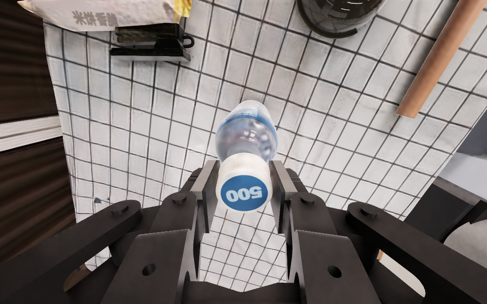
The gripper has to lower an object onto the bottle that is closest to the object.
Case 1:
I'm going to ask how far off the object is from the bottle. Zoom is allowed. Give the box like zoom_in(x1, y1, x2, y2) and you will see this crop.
zoom_in(200, 110, 300, 210)
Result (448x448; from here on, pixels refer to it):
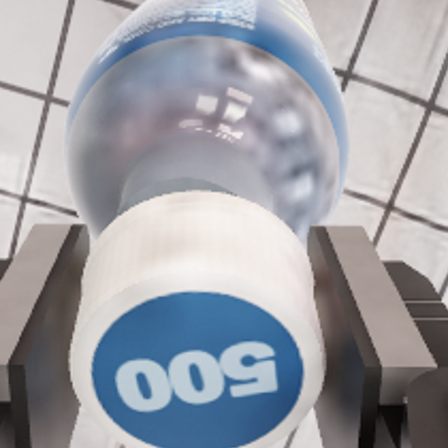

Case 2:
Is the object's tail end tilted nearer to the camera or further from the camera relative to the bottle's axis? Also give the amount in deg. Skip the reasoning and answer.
Further, 7°

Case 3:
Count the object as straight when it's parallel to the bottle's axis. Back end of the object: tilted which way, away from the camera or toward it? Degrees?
Away from the camera, 7°

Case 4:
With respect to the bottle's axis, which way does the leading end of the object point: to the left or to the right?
Left

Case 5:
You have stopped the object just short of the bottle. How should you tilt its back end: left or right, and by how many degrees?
Left, 5°

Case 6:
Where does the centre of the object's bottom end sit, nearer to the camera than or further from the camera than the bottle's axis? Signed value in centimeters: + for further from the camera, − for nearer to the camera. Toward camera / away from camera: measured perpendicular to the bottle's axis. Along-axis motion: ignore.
-0.34
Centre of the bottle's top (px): (186, 251)
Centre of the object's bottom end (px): (197, 290)
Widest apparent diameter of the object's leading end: 230 px
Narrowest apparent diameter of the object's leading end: 187 px
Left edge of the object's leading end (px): (83, 277)
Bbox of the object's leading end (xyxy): [83, 190, 312, 377]
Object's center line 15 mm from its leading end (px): (197, 365)
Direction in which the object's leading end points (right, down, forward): [0.01, -0.47, 0.88]
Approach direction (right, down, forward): [0.07, -0.36, 0.93]
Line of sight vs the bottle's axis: 26°

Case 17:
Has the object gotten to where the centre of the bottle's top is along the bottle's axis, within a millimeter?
No
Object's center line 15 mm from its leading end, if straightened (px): (189, 352)
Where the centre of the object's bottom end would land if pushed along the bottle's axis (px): (205, 234)
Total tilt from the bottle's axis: 8°
